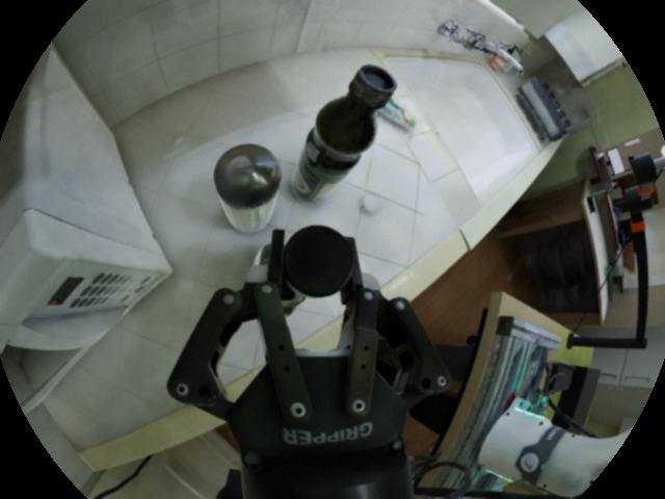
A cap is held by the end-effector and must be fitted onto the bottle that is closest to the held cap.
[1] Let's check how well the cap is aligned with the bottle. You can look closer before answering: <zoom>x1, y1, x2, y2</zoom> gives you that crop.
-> <zoom>250, 210, 390, 350</zoom>
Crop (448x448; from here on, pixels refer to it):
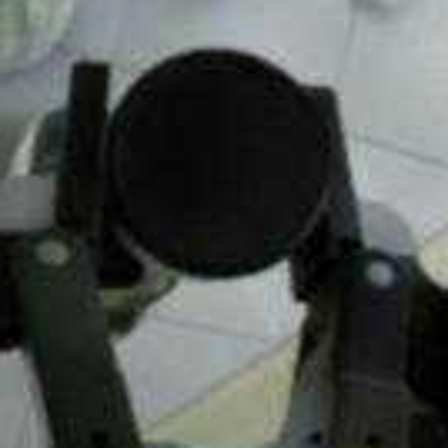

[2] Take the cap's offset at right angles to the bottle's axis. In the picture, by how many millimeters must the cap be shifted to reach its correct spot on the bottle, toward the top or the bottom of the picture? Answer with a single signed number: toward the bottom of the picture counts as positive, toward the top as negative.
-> +9.0 mm

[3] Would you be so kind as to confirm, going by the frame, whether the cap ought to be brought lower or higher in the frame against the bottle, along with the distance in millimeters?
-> Lower, 9.0 mm

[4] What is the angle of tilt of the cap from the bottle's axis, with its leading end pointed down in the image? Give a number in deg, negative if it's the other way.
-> 2.3

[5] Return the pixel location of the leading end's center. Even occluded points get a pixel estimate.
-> [205, 172]

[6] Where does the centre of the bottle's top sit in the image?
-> [117, 222]

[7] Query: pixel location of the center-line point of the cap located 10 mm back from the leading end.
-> [216, 165]

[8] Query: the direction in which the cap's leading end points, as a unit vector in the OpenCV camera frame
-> [-0.26, 0.18, 0.95]

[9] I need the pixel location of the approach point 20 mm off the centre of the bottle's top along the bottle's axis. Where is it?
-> [129, 220]

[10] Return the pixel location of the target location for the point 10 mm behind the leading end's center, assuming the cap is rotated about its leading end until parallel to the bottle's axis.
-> [218, 167]

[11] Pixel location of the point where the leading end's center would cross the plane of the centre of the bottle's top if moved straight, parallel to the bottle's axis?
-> [175, 182]

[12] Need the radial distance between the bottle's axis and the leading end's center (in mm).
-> 15.7
